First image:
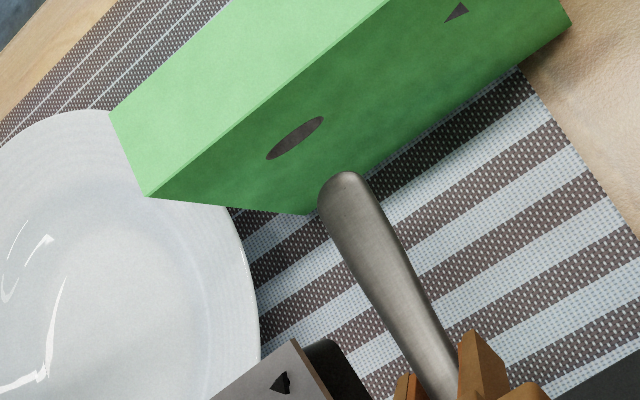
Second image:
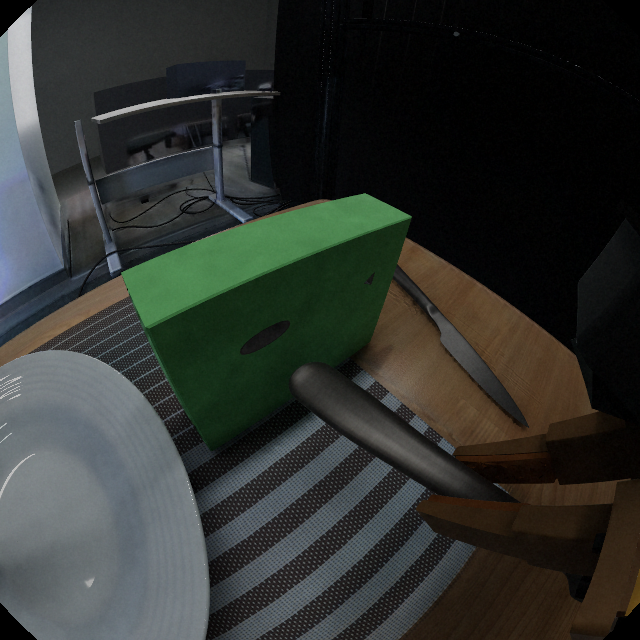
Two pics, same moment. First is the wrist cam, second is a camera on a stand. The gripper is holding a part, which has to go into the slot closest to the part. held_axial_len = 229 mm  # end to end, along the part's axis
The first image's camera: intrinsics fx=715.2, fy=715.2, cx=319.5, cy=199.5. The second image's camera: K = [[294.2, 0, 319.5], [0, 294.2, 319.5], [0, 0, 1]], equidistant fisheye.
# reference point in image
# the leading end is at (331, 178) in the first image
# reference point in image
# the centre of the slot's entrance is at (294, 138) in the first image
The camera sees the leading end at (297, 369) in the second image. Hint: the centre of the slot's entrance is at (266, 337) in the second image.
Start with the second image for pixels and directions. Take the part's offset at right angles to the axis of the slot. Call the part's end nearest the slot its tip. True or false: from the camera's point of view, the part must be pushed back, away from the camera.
False

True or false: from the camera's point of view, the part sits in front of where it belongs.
False

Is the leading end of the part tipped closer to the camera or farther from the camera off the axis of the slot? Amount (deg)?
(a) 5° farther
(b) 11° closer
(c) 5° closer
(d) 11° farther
a

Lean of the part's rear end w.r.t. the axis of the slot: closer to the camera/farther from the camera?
Closer

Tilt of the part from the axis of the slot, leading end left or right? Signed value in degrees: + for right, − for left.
-6

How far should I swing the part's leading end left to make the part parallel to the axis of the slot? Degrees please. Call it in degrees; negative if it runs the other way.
-6
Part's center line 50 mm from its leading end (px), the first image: (404, 310)
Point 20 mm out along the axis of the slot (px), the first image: (321, 189)
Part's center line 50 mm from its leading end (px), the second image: (405, 449)
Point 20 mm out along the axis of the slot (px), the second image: (298, 370)
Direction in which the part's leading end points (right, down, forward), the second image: [-0.72, -0.46, 0.52]
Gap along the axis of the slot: 16.8 mm
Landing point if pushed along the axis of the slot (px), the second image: (271, 342)
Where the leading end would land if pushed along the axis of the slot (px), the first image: (308, 136)
